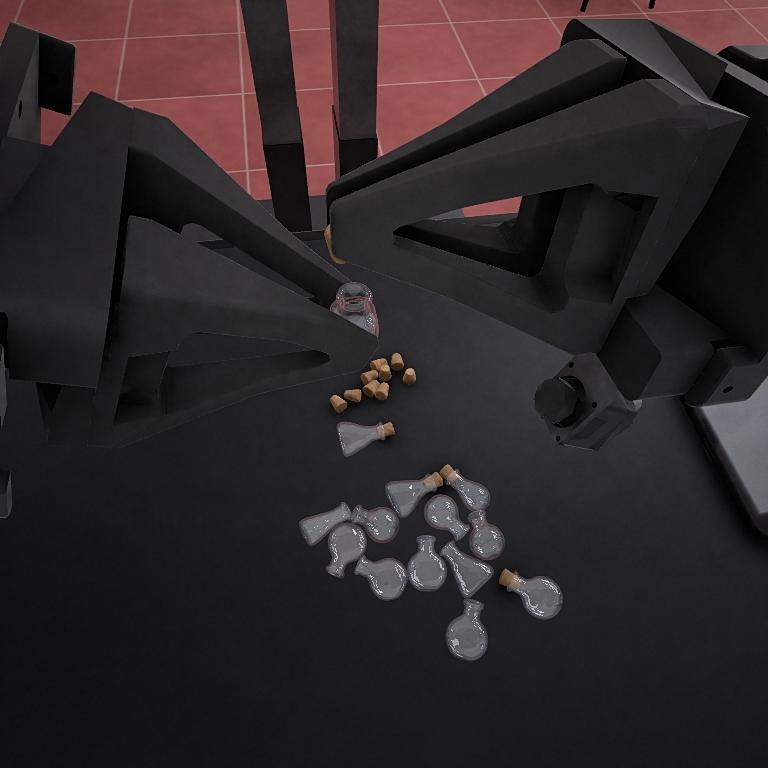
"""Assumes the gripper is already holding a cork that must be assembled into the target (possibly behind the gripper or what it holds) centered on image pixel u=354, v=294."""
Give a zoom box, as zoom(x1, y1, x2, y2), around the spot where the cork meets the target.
zoom(290, 230, 390, 330)
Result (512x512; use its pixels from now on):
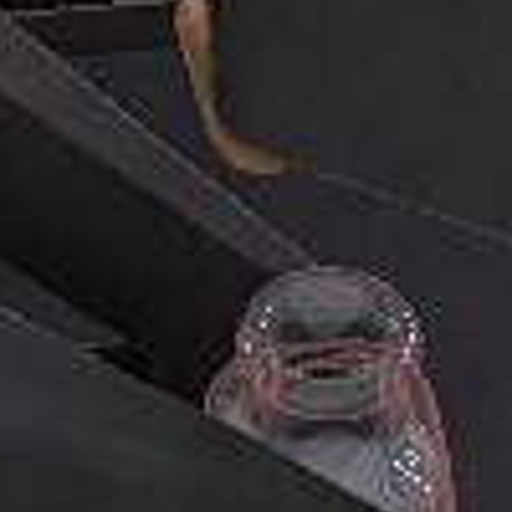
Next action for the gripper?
Shift the cork 3.3 mm right and 2.1 mm closer to the camera. Then guide it straight in.
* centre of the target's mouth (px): [330, 330]
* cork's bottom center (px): [263, 143]
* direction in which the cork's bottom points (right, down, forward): [-0.03, 0.53, 0.85]
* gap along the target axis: 12.6 mm
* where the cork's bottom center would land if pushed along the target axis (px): [270, 304]
